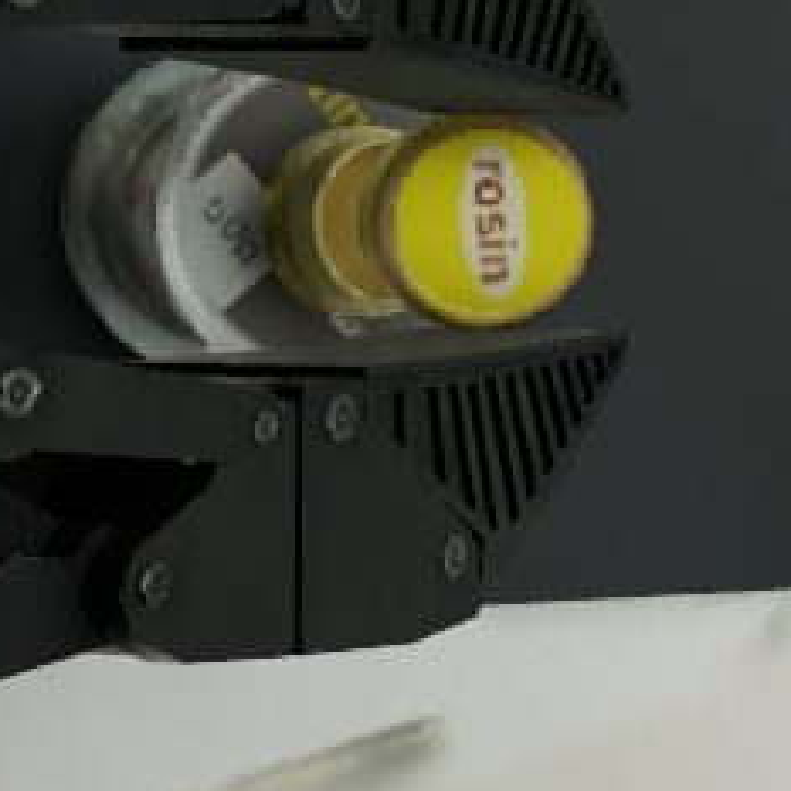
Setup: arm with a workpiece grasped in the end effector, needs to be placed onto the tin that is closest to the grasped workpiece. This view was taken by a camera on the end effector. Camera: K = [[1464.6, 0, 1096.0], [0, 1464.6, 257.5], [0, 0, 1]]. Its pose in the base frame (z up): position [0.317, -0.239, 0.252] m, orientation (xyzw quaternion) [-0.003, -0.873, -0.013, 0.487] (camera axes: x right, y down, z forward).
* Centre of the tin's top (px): (398, 221)
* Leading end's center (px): (474, 221)
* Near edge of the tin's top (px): (312, 220)
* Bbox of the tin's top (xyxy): [312, 134, 475, 309]
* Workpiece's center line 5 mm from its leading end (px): (485, 221)
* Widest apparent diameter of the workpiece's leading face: 222 px
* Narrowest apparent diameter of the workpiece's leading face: 212 px
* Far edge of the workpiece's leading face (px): (580, 222)
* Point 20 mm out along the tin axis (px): (479, 222)
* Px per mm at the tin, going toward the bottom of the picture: 6.5
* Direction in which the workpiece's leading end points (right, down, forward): [-0.64, -0.01, 0.77]
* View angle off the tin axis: 33°
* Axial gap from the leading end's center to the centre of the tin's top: 27.4 mm
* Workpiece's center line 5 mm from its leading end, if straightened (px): (496, 221)
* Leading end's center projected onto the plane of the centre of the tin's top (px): (359, 220)
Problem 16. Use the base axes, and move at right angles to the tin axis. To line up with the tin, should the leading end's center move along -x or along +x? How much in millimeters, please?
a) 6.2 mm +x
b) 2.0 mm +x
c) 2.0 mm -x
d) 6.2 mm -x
d
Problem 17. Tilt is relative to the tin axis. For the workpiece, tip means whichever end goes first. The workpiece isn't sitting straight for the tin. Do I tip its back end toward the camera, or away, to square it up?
Away
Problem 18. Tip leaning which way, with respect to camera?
Away from the camera.
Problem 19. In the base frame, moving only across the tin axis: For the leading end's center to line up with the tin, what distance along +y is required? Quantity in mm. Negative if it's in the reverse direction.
0.2
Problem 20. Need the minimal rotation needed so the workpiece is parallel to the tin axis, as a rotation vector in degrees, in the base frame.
[-1, -18, 0]
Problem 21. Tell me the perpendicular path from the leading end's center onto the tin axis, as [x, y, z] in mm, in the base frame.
[-6.2, 0.2, 0.0]
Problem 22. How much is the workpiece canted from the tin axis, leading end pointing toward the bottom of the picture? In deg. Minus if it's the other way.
1
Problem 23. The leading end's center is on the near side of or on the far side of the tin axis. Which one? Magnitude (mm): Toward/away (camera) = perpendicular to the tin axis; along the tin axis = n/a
Near side, 6.2 mm
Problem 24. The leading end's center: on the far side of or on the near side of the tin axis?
Near side
